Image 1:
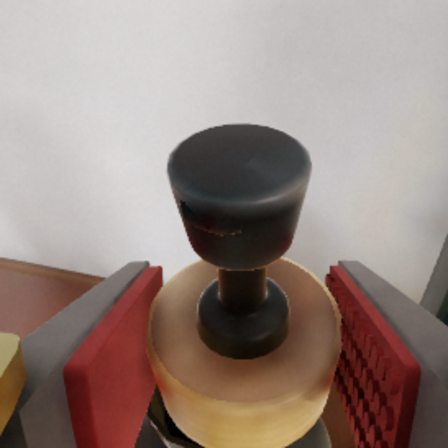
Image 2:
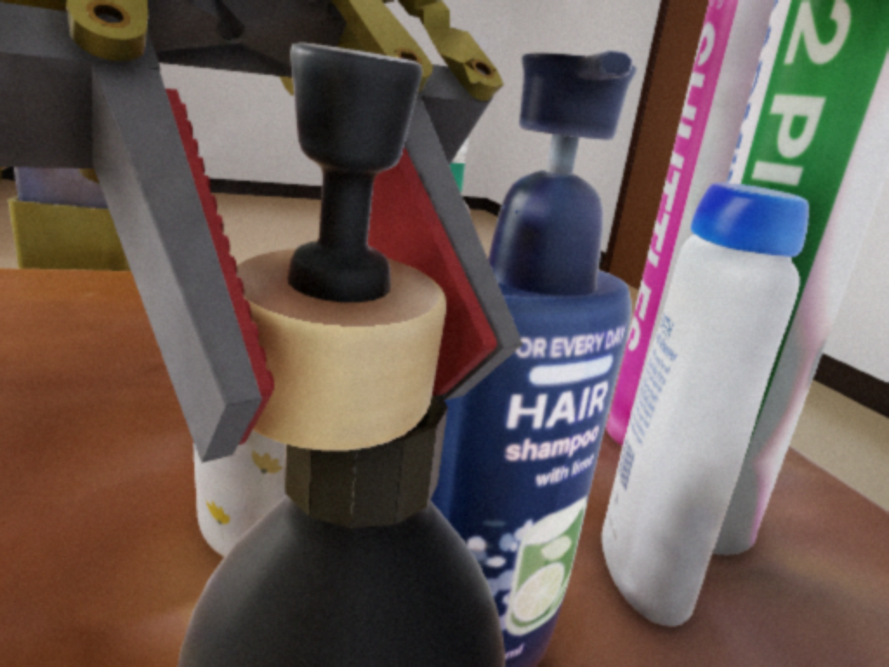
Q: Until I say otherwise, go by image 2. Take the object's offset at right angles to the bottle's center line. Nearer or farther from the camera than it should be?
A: nearer
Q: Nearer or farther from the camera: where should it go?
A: farther
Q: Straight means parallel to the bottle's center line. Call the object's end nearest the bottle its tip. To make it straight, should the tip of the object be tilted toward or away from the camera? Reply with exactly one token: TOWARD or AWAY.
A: TOWARD
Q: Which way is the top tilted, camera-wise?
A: Toward the camera.
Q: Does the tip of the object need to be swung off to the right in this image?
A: Yes.
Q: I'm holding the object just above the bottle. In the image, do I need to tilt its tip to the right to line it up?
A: Yes
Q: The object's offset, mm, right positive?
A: -7.1 mm
